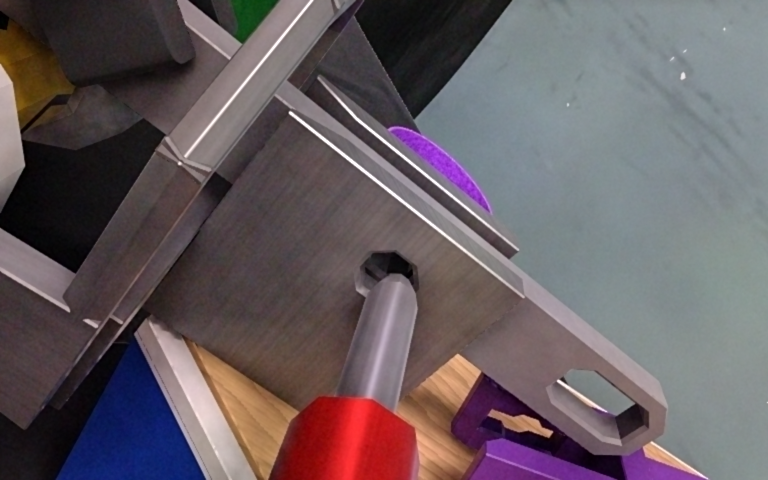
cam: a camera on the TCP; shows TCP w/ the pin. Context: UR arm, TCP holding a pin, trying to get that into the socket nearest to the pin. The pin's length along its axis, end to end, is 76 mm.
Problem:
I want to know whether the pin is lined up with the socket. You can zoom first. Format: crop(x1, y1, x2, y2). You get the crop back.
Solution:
crop(310, 250, 490, 430)
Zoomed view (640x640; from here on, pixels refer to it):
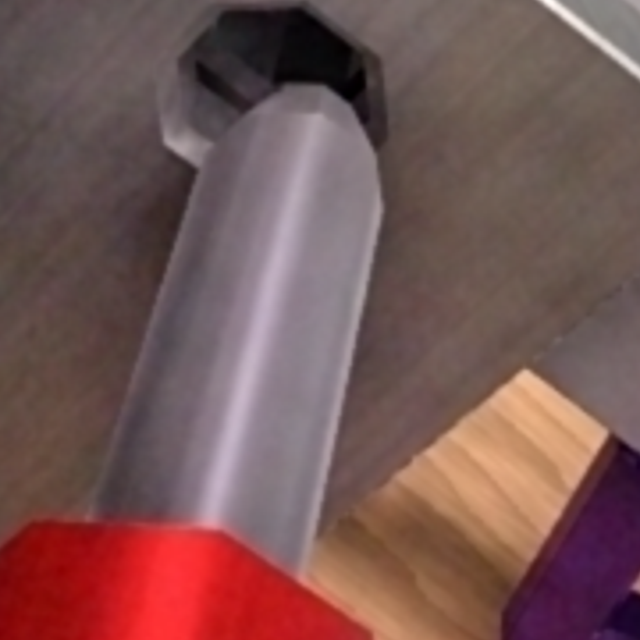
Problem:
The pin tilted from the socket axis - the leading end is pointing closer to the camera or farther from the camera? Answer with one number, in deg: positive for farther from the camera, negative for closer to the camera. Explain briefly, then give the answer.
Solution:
Leading end at (310, 116)
30 mm back along its center line: (181, 603)
If it were straight, that would be at (214, 567)
The difference has a component of 44.8 px farther from the camera
At about 19.62 px/mm, that's 44.8 / 19.62 = 2.3 mm
Its rear end leans asin(2.3 / 30) = 4° that way, so its leading end points closer to the camera
So: -4
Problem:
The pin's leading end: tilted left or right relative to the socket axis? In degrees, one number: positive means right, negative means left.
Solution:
2
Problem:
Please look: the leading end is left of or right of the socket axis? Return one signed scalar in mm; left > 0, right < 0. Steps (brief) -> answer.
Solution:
Leading end at (310, 116), socket at (272, 100)
Gap along the axis ≈ 1.3 mm
Pushed straight in, it lands at (313, 102)
Its miss has a component of 41.0 px right
Scale that way ≈ 20.58 px/mm
Offset = 41.0 / 20.58 = 2.0 mm
So: -2.0
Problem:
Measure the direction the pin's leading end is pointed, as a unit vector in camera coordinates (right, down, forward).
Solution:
[0.18, -0.55, 0.82]
